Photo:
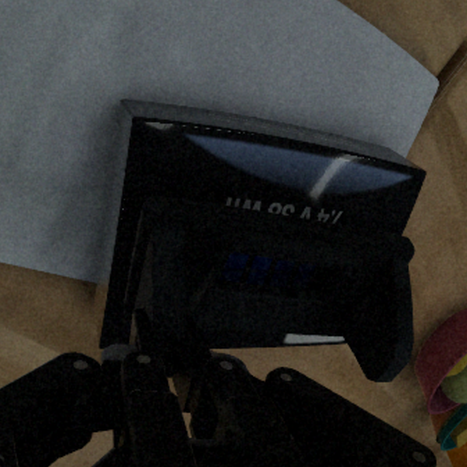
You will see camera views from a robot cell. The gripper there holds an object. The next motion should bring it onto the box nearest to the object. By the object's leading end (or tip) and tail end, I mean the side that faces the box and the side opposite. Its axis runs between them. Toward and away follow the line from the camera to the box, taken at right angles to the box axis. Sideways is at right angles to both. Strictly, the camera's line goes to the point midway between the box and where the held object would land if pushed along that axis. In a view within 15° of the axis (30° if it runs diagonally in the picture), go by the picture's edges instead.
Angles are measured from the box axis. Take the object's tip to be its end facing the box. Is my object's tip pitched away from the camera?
No.
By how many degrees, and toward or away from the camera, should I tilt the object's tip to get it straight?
2 degrees, away from the camera.
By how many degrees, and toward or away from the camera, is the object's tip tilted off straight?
2 degrees, toward the camera.
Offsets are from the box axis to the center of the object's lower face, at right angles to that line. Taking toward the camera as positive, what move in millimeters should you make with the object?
-14.4 mm
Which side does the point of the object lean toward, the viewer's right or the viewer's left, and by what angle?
The viewer's right, 13°
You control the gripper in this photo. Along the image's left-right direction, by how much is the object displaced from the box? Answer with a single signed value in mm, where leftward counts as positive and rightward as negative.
+4.4 mm
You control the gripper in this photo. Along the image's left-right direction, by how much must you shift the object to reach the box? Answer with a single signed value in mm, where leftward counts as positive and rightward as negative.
-4.4 mm
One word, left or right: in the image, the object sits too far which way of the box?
left
